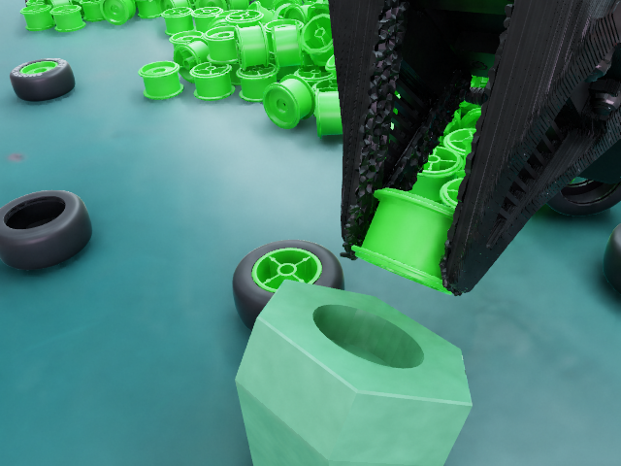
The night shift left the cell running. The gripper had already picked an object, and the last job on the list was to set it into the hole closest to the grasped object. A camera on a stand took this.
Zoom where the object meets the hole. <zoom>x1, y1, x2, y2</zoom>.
<zoom>230, 130, 530, 430</zoom>
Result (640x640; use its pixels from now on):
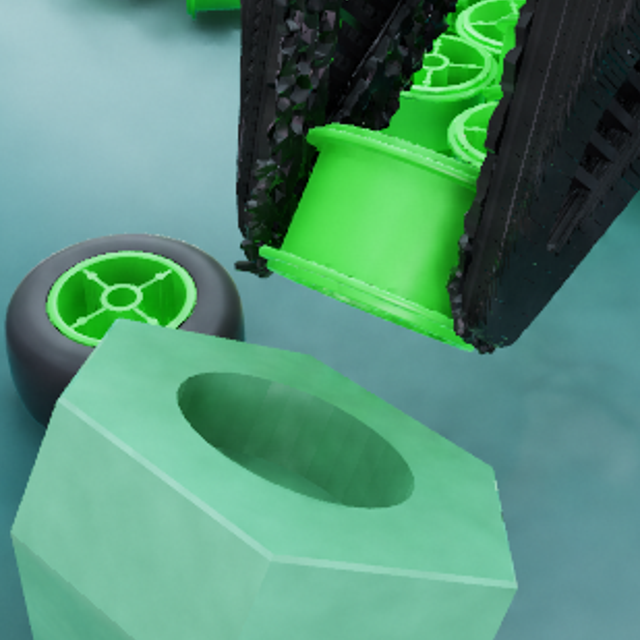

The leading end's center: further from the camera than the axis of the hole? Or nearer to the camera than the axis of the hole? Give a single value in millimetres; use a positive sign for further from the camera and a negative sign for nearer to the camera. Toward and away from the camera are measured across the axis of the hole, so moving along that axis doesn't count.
4.4

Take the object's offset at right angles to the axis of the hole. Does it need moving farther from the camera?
No.

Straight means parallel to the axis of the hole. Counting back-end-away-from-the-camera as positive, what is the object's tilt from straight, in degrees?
17 degrees

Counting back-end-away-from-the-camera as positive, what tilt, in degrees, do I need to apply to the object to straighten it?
-17 degrees

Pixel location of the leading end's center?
[367, 309]

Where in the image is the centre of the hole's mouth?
[295, 435]

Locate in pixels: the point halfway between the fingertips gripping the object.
[364, 299]

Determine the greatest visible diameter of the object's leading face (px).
247 px

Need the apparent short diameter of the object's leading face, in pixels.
8 px

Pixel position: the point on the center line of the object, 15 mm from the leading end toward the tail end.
[407, 211]

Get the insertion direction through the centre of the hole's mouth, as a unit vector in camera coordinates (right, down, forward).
[-0.33, 0.91, 0.26]

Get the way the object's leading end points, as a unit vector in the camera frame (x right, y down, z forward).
[-0.38, 0.92, -0.04]

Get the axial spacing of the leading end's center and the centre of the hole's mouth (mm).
19.9 mm

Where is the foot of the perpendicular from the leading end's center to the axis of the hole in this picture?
[347, 310]

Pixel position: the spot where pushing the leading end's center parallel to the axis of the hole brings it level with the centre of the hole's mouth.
[315, 431]
